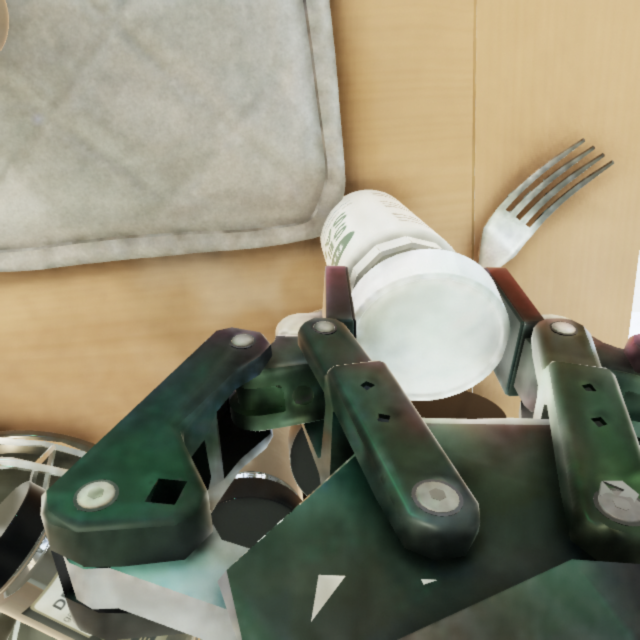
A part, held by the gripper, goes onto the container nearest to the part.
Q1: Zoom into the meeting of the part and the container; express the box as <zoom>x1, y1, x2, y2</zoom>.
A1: <zoom>250, 160, 520, 430</zoom>
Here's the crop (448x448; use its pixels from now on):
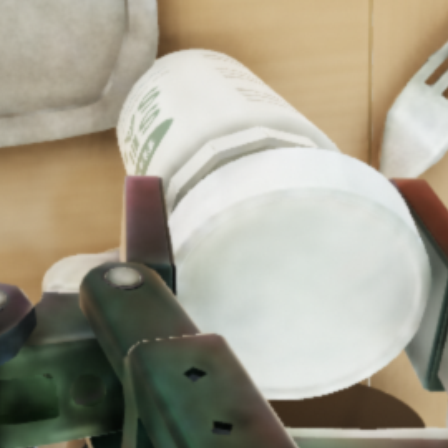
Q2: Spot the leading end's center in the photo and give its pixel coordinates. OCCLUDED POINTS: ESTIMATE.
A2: (285, 258)
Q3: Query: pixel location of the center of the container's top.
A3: (265, 236)
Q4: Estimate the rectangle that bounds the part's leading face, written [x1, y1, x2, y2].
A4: [158, 146, 413, 354]
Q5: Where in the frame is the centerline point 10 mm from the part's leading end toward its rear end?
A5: (294, 295)
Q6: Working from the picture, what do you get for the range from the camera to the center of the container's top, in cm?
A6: 17.1 cm
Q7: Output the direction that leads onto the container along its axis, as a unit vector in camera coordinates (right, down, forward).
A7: [-0.08, -0.36, 0.93]
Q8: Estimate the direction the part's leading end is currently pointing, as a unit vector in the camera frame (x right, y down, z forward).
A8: [0.01, -0.58, 0.81]
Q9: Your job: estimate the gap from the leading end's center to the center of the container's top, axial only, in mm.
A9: 13.1
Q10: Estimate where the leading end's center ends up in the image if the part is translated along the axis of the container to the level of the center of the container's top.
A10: (266, 232)
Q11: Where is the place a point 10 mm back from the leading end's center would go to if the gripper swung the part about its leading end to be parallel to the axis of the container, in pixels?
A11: (301, 281)
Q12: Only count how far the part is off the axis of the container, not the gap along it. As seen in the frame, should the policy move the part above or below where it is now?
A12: Below
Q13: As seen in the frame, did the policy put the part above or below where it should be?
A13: Above
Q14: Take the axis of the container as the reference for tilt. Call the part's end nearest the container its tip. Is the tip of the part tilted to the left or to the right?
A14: The tip is tilted to the right.
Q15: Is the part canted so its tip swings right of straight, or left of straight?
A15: Right
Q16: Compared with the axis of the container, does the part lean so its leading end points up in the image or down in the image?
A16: up
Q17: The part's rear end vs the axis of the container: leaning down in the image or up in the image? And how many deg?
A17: 14 degrees down
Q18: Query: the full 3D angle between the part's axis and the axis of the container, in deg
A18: 15
